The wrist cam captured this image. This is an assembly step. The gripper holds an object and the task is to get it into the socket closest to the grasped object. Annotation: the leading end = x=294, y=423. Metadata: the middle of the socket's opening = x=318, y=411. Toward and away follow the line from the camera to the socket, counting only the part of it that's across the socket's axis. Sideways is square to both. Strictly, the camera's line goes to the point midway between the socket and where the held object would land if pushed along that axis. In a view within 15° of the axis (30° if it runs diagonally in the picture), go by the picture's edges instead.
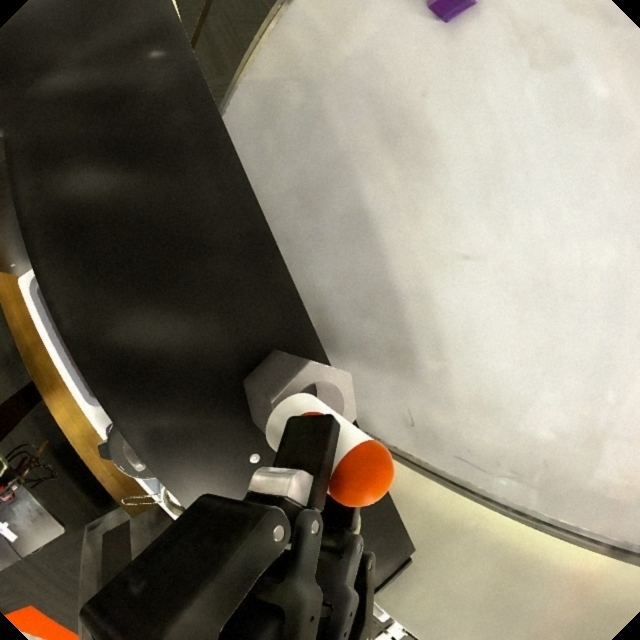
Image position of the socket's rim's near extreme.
x=296, y=396
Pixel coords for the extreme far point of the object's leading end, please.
x=313, y=434
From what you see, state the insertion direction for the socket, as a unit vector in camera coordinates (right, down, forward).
[-0.53, -0.05, 0.85]
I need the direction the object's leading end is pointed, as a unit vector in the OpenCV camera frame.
[-0.61, -0.20, 0.77]
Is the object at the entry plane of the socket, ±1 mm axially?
No
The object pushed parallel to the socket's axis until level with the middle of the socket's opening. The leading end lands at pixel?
x=287, y=418
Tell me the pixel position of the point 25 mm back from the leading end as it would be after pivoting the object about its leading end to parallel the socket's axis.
x=321, y=442
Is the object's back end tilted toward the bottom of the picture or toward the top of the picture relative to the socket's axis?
Down
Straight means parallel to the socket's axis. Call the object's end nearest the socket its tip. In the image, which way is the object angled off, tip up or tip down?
Tip up
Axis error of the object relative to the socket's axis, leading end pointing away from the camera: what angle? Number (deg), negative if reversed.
-10
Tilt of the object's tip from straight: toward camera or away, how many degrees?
Toward, 10°
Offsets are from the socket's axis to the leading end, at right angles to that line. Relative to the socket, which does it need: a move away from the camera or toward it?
away
